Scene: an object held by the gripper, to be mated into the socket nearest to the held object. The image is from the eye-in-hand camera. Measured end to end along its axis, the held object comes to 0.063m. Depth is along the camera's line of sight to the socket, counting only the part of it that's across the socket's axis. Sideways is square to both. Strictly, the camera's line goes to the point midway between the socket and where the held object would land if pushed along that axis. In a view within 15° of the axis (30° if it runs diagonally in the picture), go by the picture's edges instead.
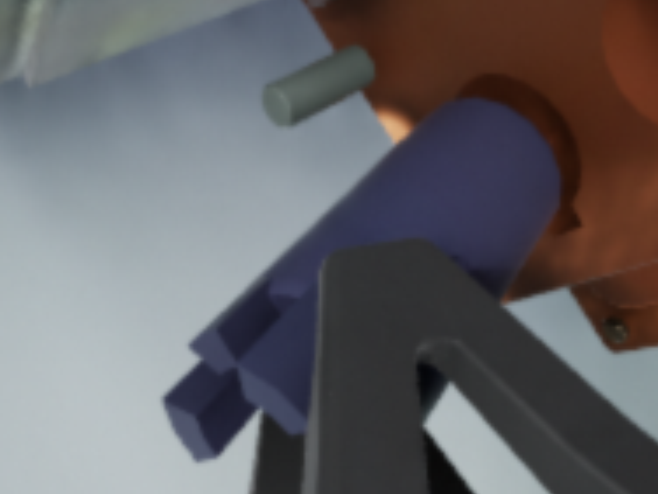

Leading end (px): x=486, y=166
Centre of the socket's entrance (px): x=518, y=156
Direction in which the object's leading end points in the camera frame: [0.48, -0.44, 0.76]
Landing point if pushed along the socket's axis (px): x=510, y=147
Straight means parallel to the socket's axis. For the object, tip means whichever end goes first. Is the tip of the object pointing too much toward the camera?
No
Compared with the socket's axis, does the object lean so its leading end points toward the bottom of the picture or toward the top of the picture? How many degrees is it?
9 deg up
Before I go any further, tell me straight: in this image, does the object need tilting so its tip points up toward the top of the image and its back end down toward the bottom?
No
